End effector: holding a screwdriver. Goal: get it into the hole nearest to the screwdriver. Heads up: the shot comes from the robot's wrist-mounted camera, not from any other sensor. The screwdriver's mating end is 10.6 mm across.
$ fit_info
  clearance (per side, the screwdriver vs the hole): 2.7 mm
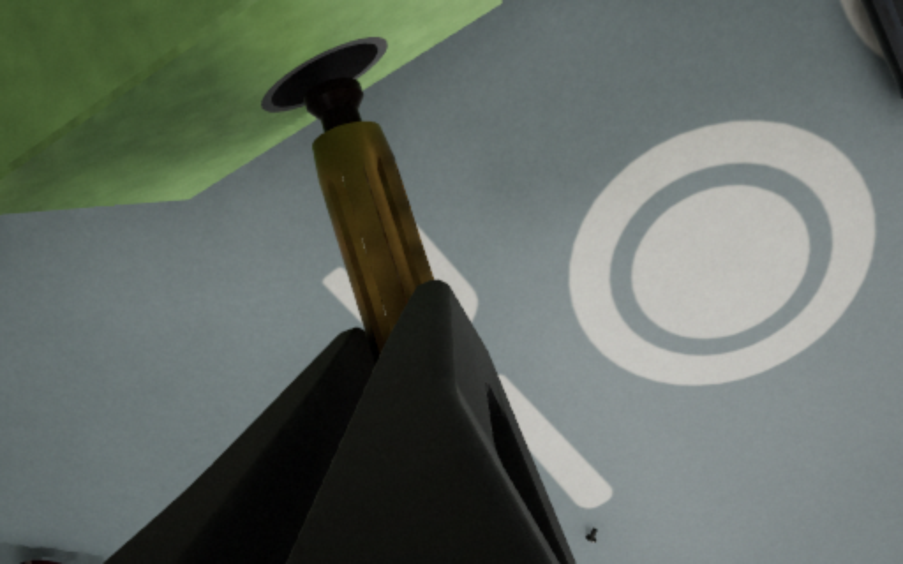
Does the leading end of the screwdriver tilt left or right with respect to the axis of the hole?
Right
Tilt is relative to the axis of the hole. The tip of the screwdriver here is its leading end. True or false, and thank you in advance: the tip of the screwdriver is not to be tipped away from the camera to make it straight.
True
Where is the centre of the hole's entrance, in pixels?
[325, 76]
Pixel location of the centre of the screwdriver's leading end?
[331, 90]
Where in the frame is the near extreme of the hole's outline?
[316, 59]
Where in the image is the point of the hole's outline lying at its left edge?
[272, 104]
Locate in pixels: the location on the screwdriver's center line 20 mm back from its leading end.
[375, 228]
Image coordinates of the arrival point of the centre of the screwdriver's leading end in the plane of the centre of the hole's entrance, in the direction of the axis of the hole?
[324, 76]
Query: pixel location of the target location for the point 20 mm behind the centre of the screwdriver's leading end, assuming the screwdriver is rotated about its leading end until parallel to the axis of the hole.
[402, 221]
